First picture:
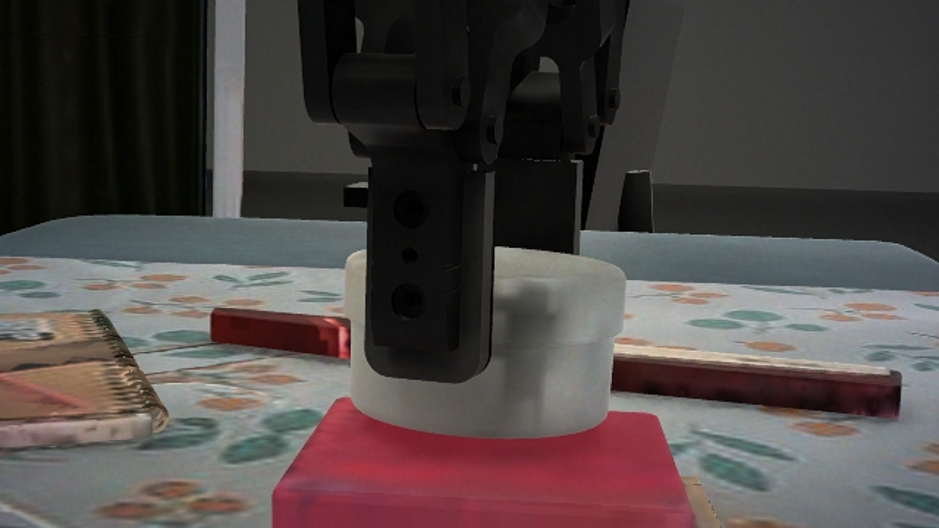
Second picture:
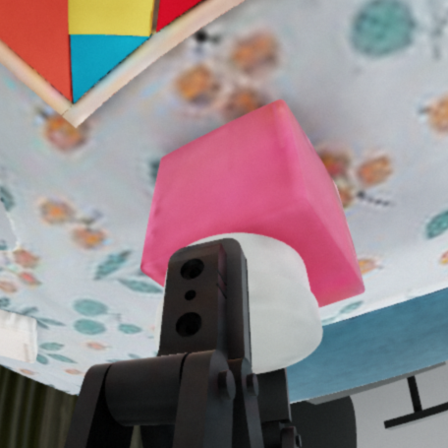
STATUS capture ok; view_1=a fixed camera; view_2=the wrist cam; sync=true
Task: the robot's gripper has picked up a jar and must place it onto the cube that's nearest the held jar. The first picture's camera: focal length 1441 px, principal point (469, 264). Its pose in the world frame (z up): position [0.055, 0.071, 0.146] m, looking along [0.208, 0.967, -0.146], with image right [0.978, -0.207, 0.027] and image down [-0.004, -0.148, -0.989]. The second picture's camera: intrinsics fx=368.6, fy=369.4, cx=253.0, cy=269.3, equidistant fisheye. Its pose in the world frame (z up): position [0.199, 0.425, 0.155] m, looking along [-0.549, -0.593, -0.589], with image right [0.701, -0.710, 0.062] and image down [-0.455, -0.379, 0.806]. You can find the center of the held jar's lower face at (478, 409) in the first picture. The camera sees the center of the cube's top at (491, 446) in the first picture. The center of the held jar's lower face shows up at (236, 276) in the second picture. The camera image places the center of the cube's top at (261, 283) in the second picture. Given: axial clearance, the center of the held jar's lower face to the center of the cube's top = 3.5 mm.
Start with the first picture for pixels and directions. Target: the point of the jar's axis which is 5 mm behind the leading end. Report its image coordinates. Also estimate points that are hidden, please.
(479, 384)
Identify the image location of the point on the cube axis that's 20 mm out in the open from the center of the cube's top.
(494, 343)
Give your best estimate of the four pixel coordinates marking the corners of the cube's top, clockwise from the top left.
(336, 395), (673, 411), (694, 513), (262, 490)
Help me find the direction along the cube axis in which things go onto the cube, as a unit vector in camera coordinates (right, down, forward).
[-0.03, 0.99, 0.15]
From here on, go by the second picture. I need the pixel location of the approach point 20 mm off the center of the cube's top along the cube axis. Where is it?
(265, 327)
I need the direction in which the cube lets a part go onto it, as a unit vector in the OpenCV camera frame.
[-0.06, -0.81, 0.59]
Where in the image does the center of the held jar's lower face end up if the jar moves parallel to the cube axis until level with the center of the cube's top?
(235, 268)
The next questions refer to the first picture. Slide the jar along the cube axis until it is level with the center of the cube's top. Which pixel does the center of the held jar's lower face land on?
(478, 425)
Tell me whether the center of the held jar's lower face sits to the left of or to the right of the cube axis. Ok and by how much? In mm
2.7 mm left
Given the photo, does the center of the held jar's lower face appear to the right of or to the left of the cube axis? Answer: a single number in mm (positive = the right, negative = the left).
-2.7
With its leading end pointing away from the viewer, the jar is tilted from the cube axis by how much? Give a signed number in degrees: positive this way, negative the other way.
-1
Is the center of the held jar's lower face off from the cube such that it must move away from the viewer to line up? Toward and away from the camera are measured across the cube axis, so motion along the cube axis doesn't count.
no
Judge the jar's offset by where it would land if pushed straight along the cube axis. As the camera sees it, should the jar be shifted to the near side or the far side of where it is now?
the near side
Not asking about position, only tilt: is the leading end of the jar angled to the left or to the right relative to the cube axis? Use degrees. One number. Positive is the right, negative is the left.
-1
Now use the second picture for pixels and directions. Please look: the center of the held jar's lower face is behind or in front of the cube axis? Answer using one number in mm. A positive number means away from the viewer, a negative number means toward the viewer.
-11.2
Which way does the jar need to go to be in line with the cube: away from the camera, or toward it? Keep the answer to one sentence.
It needs to go away from the camera.
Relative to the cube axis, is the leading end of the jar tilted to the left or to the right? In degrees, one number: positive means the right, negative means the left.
0
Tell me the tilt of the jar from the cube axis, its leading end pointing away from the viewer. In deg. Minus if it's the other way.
+2
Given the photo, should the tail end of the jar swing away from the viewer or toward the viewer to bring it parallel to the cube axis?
away
